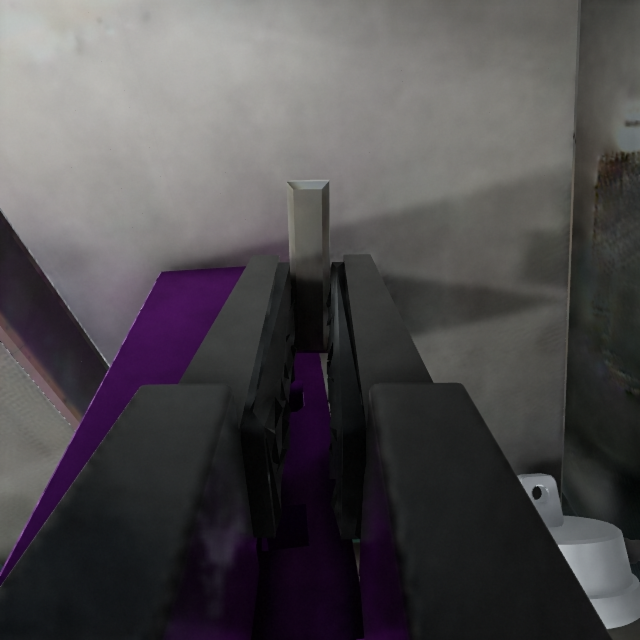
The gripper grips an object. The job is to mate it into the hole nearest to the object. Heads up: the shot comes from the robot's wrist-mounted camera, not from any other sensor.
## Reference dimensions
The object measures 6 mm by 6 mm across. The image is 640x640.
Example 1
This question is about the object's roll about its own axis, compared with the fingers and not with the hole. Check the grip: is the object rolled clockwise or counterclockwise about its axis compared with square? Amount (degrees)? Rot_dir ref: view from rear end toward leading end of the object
clockwise, 2°
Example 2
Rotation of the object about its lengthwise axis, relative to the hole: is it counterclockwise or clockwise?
clockwise
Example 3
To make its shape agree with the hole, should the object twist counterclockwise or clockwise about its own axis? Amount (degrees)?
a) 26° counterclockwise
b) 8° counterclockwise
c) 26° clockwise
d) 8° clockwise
b
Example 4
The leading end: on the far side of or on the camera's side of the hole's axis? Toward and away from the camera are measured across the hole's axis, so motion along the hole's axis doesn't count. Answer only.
far side
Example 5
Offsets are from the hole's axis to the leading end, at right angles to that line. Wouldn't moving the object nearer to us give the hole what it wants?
Yes
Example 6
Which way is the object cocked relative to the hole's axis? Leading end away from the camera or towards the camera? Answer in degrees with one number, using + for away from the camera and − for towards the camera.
-10
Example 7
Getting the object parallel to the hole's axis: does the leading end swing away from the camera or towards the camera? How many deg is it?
away, 10°
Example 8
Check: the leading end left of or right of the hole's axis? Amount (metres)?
right, 0.0059 m
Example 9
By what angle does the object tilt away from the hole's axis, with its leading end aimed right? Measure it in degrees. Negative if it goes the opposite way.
-2
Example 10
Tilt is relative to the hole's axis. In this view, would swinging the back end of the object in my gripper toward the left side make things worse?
No
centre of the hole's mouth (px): (280, 396)
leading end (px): (312, 347)
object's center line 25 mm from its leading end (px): (308, 192)
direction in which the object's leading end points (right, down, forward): [0.01, 0.93, 0.35]
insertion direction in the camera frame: [0.02, 0.86, 0.52]
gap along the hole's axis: 0.0070 m
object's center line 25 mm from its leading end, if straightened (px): (306, 198)
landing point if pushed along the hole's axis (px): (313, 380)
